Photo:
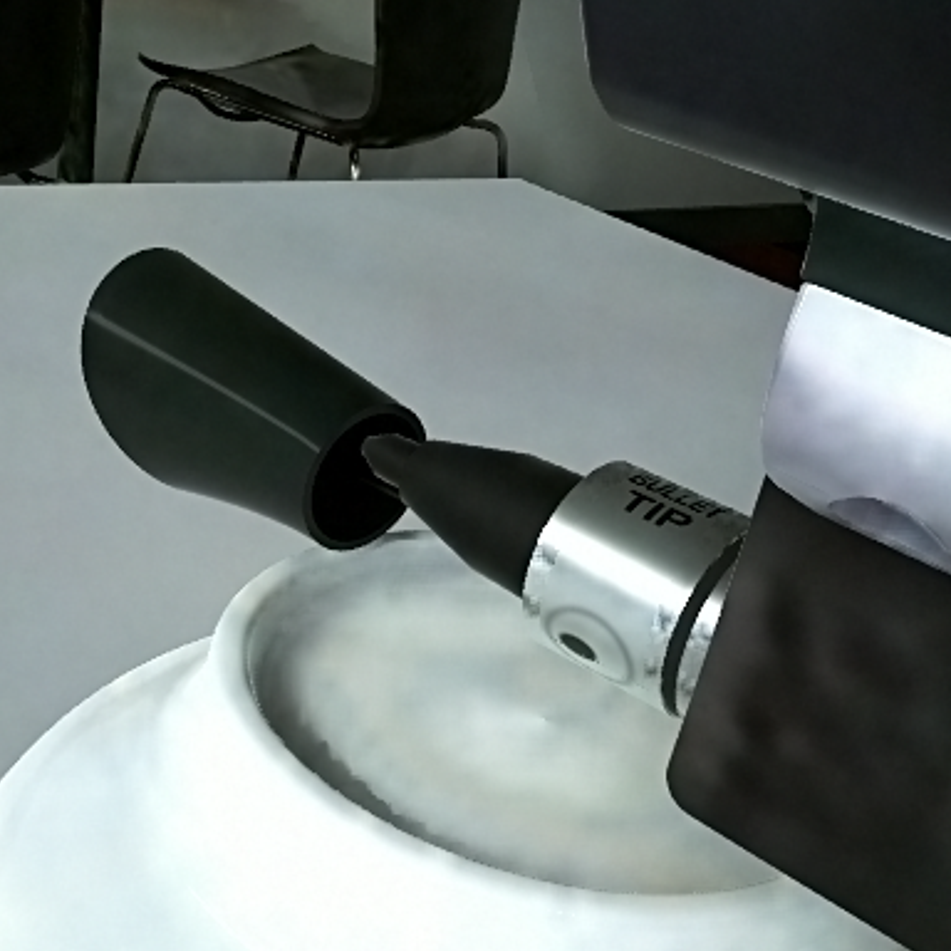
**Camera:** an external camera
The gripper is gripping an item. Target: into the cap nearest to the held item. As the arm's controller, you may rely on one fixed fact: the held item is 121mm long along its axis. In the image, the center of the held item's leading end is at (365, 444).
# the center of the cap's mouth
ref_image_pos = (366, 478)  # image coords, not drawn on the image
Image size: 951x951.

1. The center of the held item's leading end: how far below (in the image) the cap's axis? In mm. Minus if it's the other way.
-2.5
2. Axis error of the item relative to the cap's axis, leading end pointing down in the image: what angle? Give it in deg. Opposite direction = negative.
+5
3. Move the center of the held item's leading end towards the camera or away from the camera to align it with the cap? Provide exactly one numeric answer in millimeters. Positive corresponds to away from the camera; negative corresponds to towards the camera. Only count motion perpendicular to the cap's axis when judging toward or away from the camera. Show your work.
Leading end at (365, 444), cap at (366, 478)
Gap along the axis ≈ 7.0 mm
Pushed straight in, it lands at (315, 412)
Its miss has a component of 79.6 px towards the camera
Scale that way ≈ 7.26 px/mm
Offset = 79.6 / 7.26 = 11.0 mm
Answer: +11.0
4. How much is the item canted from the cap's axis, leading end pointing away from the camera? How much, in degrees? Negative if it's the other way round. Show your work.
If it were straight, the item would be seen about 49° from end-on
It's seen about 53° from end-on
Its rear end leans 53 - 49 = 4° away from the camera, so its leading end points towards the camera
Answer: -4
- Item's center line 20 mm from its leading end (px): (547, 535)
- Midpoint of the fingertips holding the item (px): (902, 808)
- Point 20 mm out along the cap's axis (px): (513, 575)
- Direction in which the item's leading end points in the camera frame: [-0.72, -0.40, 0.57]
